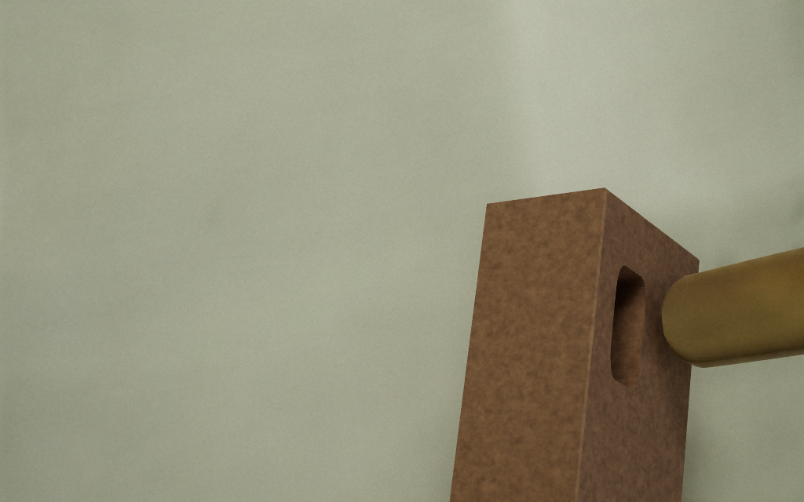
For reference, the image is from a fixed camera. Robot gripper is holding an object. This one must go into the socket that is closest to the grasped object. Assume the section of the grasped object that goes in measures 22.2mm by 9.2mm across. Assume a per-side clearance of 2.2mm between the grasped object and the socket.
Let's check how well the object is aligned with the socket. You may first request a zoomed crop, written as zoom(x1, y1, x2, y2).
zoom(544, 230, 804, 490)
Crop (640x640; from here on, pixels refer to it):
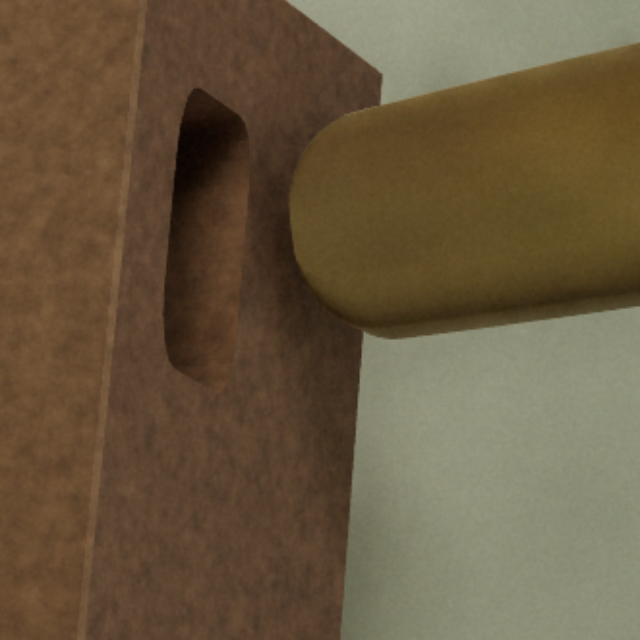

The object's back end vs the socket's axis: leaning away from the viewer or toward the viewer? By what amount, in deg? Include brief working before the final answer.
If it were straight, the object would be seen about 63° from end-on
It's seen about 71° from end-on
Its back end leans 71 - 63 = 8° away from the viewer, so its leading end points toward the viewer
Answer: Away, 8 degrees

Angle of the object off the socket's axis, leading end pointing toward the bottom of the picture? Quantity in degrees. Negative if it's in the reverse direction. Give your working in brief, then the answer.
Leading end at x=308, y=238
20 mm back along its center line: x=517, y=197
If it were straight, that would be at x=510, y=223
The difference has a component of 24.8 px toward the top of the picture
At about 11.12 px/mm, that's 24.8 / 11.12 = 2.2 mm
Its back end leans asin(2.2 / 20) = 6° that way, so its leading end points toward the bottom of the picture
Answer: 6

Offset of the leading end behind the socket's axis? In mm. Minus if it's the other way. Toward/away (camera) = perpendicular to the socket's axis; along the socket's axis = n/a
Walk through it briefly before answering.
Leading end at x=308, y=238, socket at x=207, y=239
Gap along the axis ≈ 3.6 mm
Pushed straight in, it lands at x=274, y=240
Its miss has a component of 66.5 px away from the viewer
Scale that way ≈ 5.15 px/mm
Offset = 66.5 / 5.15 = 12.9 mm
Answer: 12.9

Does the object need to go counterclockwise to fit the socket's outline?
No

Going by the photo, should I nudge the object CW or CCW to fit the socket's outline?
Nudge it 8° CW.

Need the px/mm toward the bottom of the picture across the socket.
11.0

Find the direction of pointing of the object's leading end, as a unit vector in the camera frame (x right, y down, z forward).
[-0.86, 0.21, 0.47]

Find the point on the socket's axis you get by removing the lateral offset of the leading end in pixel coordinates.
x=242, y=236
